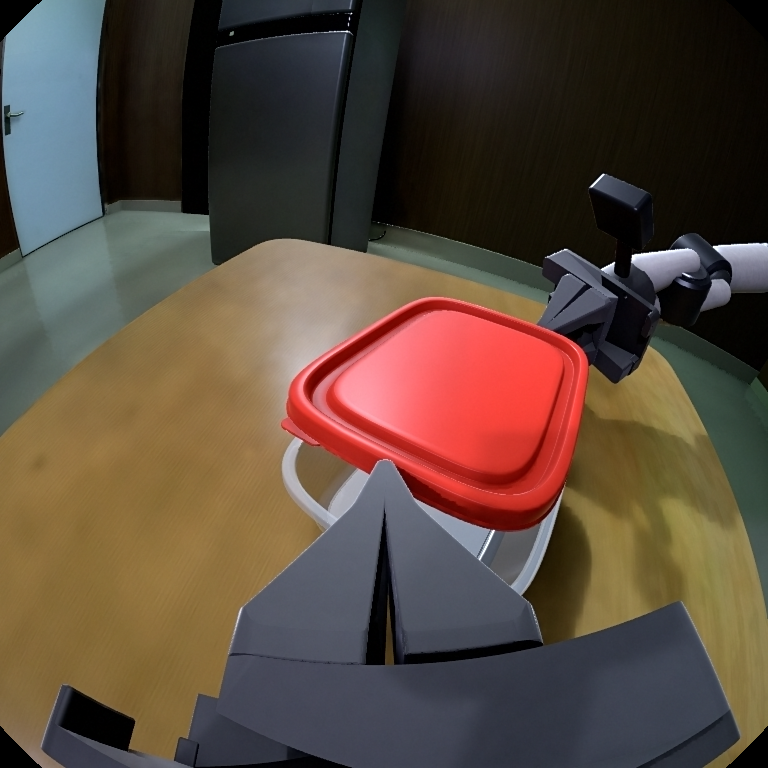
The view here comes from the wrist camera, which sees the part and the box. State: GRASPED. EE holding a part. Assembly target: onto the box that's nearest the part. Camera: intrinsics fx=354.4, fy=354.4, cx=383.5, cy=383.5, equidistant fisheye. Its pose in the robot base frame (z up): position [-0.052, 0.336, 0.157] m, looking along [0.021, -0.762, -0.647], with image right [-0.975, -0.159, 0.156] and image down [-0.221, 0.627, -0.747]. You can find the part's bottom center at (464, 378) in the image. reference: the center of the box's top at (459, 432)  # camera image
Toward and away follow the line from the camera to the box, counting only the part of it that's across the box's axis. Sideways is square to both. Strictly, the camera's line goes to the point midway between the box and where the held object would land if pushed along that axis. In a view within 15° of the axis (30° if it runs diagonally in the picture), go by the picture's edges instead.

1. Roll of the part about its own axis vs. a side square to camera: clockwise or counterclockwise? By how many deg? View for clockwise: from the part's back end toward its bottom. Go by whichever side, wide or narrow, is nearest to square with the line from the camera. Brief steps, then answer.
Across its bottom, its midline runs from (363, 340) to (578, 425)
Square to the camera, that would run from (349, 352) to (578, 406)
So it's rolled about 15° clockwise
=> Clockwise, 15°
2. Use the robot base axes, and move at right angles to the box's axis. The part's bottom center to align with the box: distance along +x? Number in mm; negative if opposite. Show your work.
Move right ≈ 8.1 mm, along [-0.96, 0.27, 0.00]
Move farther from the camera ≈ -18.5 mm, along [-0.27, -0.96, 0.00]
x: 8.1 × -0.96 + -18.5 × -0.27 = -2.8 mm
=> -2.8
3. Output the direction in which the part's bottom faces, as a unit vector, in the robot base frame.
[-0.10, 0.08, -0.99]
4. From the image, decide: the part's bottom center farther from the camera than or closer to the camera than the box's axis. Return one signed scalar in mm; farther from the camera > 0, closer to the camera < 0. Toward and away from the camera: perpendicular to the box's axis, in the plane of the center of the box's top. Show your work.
Bottom at (464, 378), box at (459, 432)
Gap along the axis ≈ 17.1 mm
Pushed straight on, it lands at (454, 403)
Its miss has a component of 24.8 px farther from the camera
Scale that way ≈ 1.34 px/mm
Offset = 24.8 / 1.34 = 18.5 mm
=> 18.5
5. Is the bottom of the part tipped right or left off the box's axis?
Right
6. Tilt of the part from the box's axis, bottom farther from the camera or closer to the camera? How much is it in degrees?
Closer, 3°
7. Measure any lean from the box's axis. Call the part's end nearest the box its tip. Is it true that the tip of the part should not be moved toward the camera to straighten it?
Yes
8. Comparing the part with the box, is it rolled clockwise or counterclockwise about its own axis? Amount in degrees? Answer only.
Clockwise, 1°
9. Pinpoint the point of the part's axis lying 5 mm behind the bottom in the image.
(466, 370)
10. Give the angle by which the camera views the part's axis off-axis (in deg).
57°
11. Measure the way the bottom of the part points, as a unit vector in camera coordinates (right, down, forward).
[-0.06, 0.81, 0.58]
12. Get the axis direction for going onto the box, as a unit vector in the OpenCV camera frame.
[-0.16, 0.75, 0.65]
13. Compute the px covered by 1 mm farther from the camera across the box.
1.4
